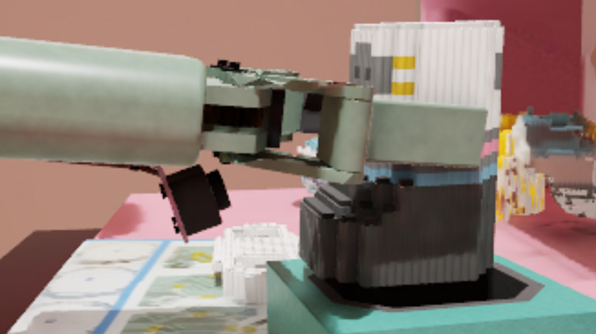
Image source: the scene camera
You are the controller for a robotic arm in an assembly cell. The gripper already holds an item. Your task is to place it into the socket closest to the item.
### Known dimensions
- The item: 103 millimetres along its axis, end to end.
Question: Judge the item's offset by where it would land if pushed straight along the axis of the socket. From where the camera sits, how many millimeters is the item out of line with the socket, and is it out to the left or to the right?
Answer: 12.2 mm, to the left
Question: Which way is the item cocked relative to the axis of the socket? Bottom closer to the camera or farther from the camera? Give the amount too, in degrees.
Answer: farther, 2.7 degrees
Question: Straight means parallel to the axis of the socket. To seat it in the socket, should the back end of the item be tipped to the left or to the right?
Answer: left
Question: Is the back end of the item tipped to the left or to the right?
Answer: right
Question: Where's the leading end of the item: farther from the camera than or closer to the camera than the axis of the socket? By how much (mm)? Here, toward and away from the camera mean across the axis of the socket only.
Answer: Can't tell exactly from this view: probably between 5.0 mm closer and 7.0 mm farther. I'd look again from closer, or from another side.
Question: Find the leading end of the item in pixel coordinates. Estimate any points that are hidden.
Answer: [392, 260]
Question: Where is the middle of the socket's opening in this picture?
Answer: [421, 281]
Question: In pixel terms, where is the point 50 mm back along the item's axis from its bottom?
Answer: [396, 150]
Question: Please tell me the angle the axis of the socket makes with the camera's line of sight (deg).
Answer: 74.0 degrees
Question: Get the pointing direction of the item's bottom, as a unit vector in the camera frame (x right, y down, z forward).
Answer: [0.02, 0.97, 0.22]
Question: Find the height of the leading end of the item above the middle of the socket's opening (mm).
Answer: 7.4 mm
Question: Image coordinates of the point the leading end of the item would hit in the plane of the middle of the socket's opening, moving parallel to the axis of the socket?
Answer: [392, 276]
